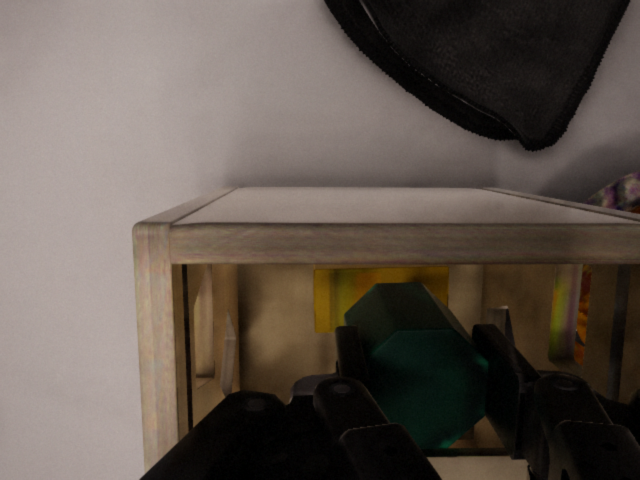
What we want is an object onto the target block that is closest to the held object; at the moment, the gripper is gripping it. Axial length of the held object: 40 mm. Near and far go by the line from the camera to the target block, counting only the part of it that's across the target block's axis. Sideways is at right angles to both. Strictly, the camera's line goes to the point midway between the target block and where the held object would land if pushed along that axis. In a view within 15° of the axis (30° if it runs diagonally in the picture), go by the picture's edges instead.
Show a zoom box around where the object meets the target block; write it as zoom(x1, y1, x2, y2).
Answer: zoom(240, 200, 480, 440)
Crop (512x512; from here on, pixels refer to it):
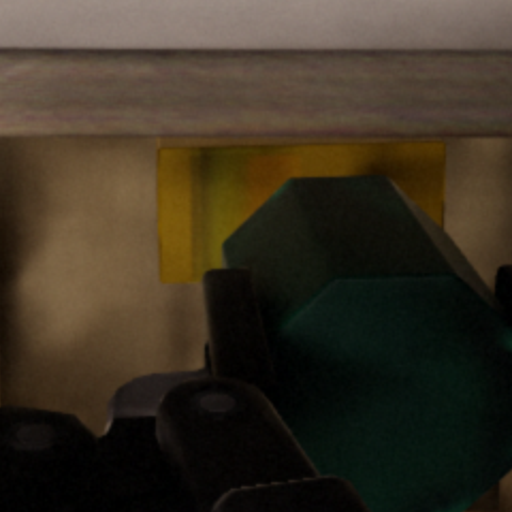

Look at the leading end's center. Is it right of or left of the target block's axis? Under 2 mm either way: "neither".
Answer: neither

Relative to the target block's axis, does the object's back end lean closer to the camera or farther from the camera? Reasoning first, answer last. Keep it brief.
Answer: If it were straight, the object would be seen about 21° from end-on
It's seen about 25° from end-on
Its back end leans 25 - 21 = 4° farther from the camera, so its leading end points closer to the camera
So: farther

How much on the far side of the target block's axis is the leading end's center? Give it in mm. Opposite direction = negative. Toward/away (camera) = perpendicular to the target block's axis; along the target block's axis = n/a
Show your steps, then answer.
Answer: Leading end at [334, 282], target block at [302, 213]
Gap along the axis ≈ 47.5 mm
Pushed straight on, it lands at [294, 206]
Its miss has a component of 9.9 px closer to the camera
Scale that way ≈ 4.73 px/mm
Offset = 9.9 / 4.73 = 2.1 mm
So: -2.1

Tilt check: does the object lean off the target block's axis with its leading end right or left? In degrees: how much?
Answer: 2° right

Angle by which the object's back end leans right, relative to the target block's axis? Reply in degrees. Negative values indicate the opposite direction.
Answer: -2

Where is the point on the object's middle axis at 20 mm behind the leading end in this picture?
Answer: [356, 337]

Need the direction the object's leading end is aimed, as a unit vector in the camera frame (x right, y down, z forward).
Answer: [-0.03, -0.24, 0.97]

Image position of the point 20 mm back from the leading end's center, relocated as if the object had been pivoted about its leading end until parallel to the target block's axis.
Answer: [357, 327]
